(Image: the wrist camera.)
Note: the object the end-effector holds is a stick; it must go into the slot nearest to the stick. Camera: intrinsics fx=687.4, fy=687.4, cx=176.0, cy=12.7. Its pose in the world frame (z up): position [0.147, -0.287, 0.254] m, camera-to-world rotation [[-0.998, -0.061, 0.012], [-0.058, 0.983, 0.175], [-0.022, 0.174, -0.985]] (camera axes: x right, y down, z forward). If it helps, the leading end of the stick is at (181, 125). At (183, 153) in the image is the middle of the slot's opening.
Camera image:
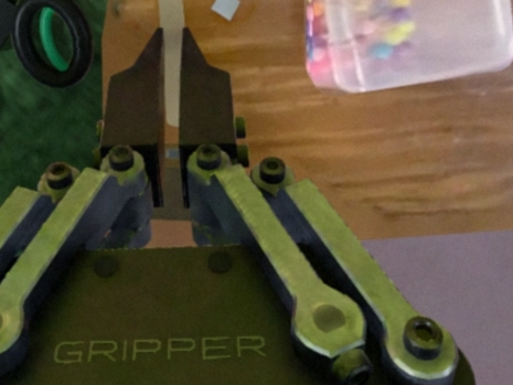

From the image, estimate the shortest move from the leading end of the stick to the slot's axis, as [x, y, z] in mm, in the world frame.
[-0.2, 0.9, 1.6]
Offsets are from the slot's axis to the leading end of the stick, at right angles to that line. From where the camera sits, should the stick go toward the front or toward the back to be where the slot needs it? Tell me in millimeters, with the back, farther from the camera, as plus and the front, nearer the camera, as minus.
-1.9 mm
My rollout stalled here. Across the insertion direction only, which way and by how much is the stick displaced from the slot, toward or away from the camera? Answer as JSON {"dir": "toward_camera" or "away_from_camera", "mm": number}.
{"dir": "away_from_camera", "mm": 1.9}
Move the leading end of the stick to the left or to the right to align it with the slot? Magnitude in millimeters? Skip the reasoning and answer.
0.0 mm
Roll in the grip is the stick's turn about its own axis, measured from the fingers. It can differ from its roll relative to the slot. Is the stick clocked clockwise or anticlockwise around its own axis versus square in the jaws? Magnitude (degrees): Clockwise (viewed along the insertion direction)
0°
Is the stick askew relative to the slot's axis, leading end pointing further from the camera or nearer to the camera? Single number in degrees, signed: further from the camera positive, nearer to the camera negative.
5
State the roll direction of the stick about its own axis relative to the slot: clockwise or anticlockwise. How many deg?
6° anticlockwise
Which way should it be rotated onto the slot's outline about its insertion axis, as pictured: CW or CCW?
CW
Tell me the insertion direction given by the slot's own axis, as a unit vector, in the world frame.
[-0.10, 0.86, -0.51]
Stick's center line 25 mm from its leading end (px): (177, 80)
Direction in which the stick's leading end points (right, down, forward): [0.05, 0.70, 0.72]
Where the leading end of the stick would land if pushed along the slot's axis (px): (183, 149)
